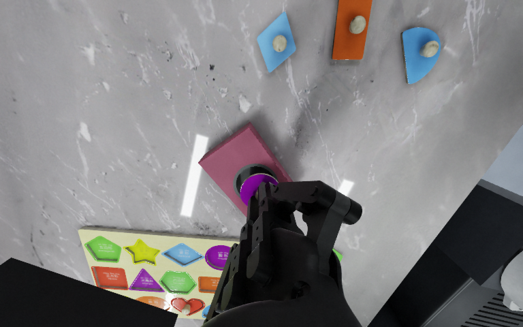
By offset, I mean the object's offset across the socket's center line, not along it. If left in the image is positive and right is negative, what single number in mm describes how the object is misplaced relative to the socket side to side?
-5.0 mm
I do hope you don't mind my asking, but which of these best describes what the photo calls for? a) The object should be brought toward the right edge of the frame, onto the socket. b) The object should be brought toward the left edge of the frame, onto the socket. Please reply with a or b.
b
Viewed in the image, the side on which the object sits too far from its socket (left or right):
Right
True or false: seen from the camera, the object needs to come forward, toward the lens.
True
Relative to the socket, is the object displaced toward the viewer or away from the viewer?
Away from the viewer
